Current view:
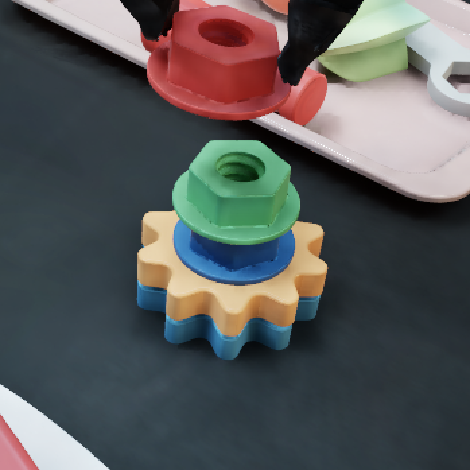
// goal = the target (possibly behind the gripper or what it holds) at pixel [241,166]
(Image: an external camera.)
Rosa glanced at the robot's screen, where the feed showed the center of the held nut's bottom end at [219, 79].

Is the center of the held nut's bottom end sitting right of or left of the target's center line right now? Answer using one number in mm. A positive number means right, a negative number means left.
-7.8

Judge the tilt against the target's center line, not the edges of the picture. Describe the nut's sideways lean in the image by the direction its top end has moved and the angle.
Right, 2.8°

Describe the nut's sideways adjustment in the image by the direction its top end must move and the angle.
Left, 2.8°

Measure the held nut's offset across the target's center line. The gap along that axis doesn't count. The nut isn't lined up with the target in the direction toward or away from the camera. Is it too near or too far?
Too near

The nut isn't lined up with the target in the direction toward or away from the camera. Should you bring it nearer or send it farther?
Farther

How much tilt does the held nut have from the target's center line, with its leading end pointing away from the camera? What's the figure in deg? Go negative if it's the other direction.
0.1
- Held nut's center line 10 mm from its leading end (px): [224, 42]
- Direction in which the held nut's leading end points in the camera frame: [-0.17, 0.74, 0.65]
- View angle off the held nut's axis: 58.5°
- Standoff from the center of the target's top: 26.0 mm
